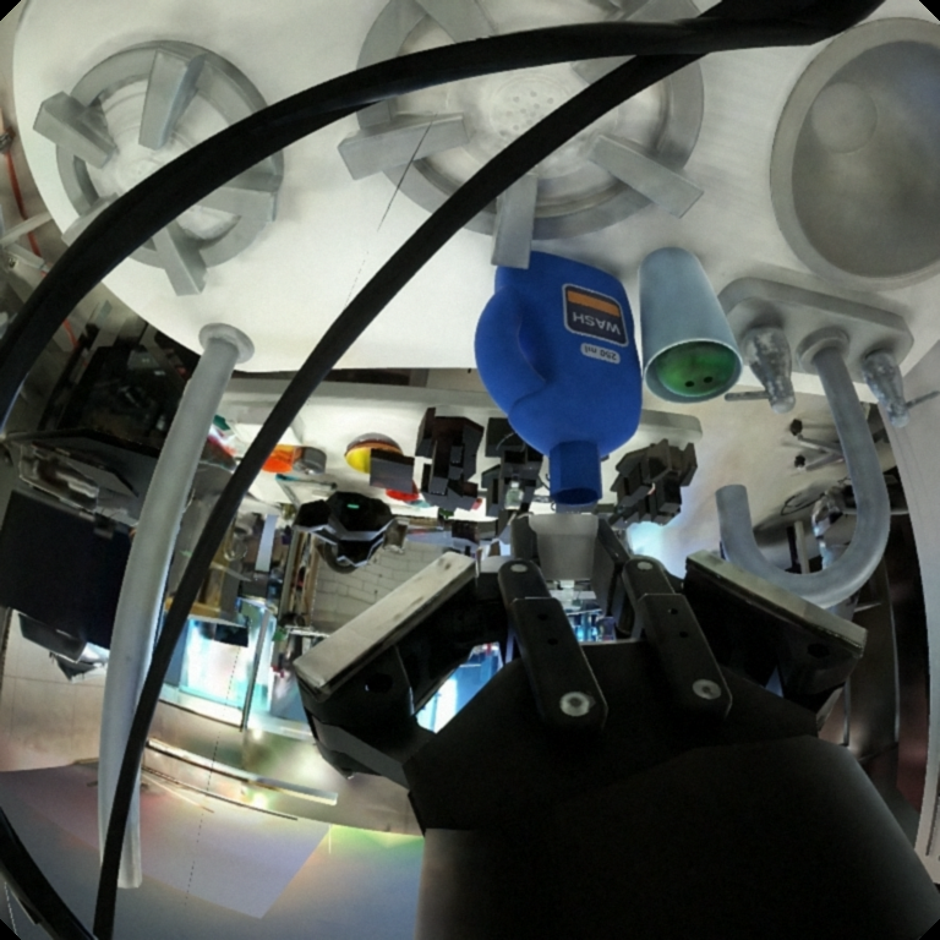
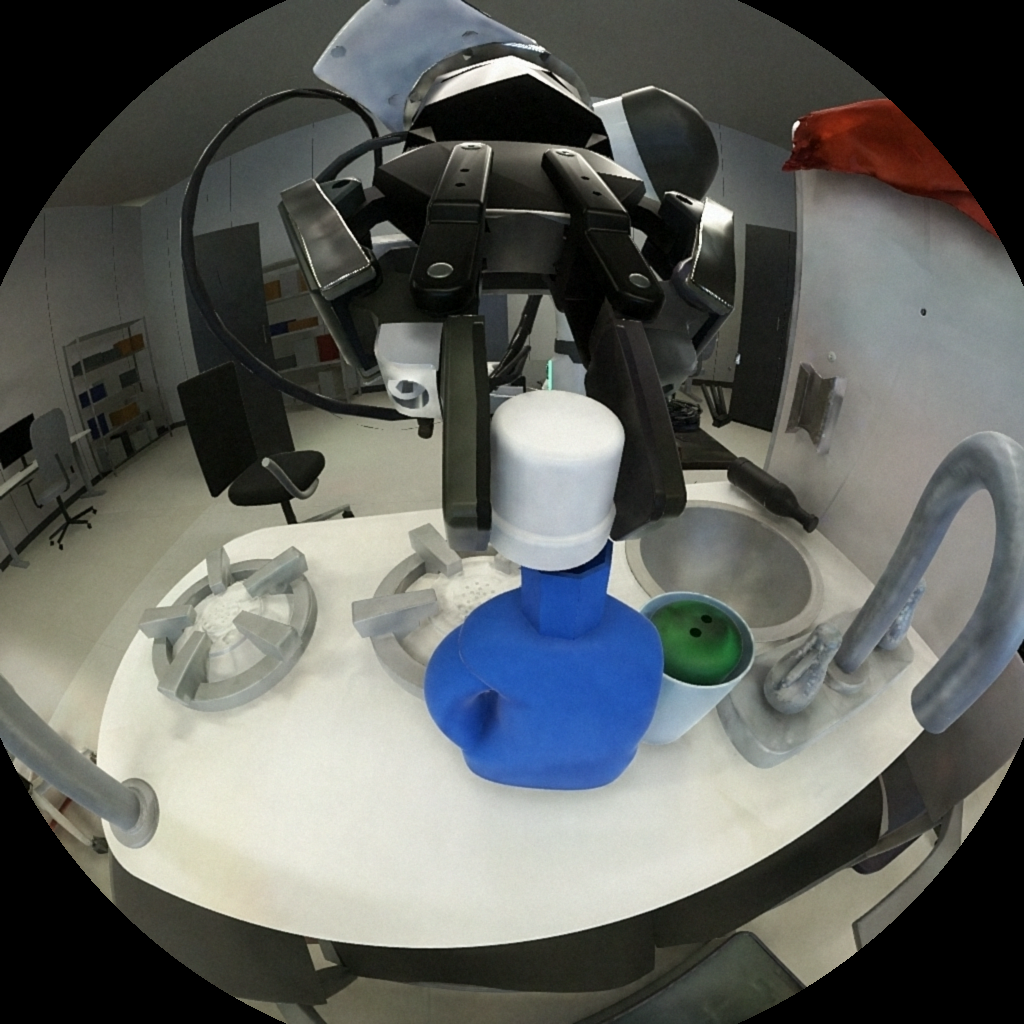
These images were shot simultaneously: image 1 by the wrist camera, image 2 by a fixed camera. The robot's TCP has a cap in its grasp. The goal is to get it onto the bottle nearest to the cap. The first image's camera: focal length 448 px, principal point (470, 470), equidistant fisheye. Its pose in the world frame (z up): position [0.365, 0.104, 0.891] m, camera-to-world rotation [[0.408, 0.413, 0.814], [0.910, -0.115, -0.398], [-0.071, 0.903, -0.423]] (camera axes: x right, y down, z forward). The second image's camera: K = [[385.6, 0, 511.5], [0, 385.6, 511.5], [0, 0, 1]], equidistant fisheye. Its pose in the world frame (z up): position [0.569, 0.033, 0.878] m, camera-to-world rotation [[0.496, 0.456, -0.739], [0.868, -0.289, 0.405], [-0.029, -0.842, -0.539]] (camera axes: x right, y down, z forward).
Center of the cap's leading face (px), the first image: (563, 516)
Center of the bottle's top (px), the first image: (576, 496)
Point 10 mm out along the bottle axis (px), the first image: (577, 522)
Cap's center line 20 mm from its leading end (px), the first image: (562, 571)
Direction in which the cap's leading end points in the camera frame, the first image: [0.03, -0.98, 0.20]
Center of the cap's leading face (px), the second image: (546, 518)
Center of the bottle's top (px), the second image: (568, 547)
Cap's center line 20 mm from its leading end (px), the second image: (557, 434)
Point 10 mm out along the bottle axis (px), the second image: (571, 506)
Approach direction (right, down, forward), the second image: [0.03, 0.84, 0.54]
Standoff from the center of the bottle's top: 7.9 mm
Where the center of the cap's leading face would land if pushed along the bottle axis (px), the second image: (545, 550)
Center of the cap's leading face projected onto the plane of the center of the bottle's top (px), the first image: (563, 496)
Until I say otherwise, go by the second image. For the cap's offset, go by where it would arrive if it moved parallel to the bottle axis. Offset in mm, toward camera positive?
1.5 mm
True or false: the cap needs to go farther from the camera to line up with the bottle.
True
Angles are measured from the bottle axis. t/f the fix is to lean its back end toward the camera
false
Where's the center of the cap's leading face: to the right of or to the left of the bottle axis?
Left
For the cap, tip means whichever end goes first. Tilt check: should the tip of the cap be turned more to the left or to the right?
right
